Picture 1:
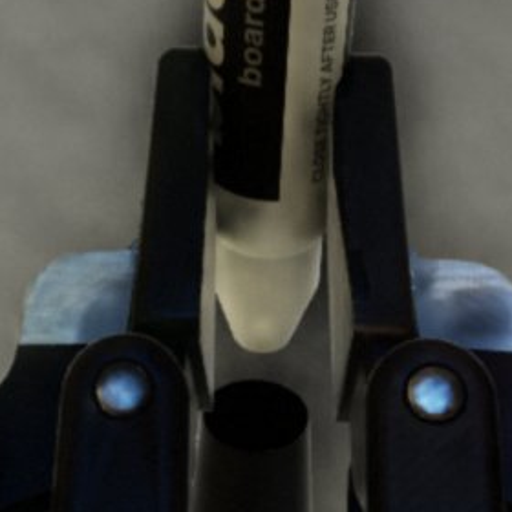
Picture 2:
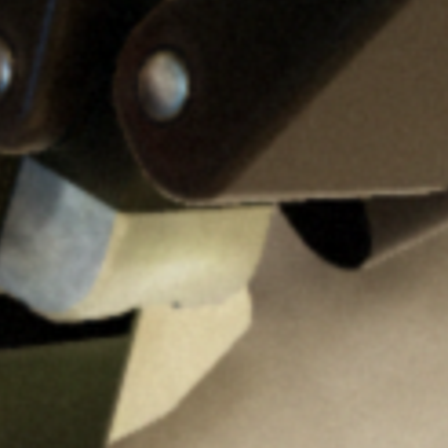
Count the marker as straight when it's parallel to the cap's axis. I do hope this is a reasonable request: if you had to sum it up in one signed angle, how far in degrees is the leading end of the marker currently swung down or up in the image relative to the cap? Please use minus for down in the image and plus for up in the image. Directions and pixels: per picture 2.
-4.9°

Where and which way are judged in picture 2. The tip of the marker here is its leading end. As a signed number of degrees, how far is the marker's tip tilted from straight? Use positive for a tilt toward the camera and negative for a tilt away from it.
-5.2°

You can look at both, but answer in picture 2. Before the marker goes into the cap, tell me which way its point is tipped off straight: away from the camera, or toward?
Away

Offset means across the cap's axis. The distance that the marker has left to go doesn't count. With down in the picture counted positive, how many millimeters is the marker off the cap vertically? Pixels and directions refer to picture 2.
2.7 mm

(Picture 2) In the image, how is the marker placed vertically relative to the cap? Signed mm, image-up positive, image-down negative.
-2.7 mm

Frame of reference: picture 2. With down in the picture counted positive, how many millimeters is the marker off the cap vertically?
2.7 mm

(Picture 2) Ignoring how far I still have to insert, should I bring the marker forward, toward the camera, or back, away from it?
I should bring it forward.
